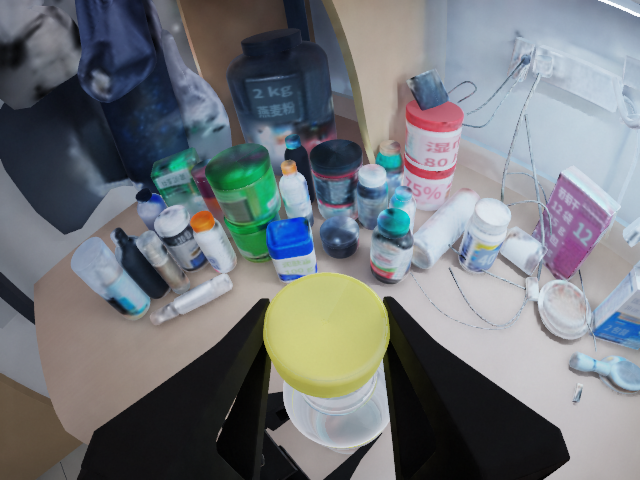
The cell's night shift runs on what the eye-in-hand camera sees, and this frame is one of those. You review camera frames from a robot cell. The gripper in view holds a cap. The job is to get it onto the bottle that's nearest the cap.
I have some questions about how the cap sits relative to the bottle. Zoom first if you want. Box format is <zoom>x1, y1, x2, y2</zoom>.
<zoom>250, 270, 430, 450</zoom>
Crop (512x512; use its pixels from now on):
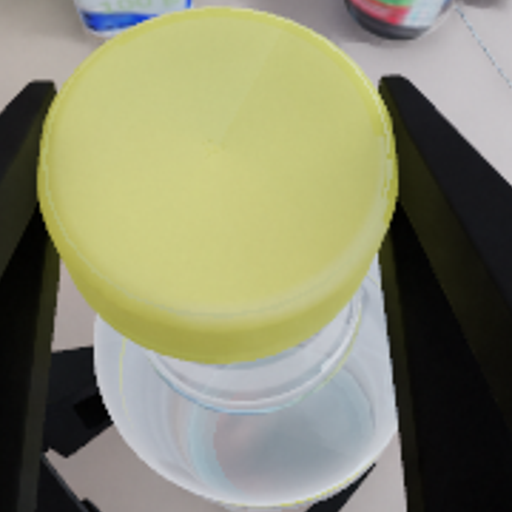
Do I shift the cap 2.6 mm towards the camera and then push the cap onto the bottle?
Not yet. That move goes the wrong way. Swing the cap's upper end 5.8 degrees left, pivoting on its leading end. Shift the cap 2.6 mm away from the camera. Then guide it straight on.
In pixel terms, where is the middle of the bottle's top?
(235, 258)
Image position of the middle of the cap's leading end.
(218, 209)
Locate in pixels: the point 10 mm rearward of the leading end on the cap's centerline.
(217, 178)
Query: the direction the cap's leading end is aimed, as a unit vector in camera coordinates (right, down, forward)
[0.03, 0.66, 0.75]
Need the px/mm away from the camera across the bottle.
5.8
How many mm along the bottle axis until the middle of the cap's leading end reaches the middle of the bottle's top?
27.9 mm
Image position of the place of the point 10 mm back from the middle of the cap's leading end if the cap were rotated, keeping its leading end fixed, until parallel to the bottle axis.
(209, 178)
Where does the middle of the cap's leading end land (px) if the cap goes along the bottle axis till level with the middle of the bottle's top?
(237, 274)
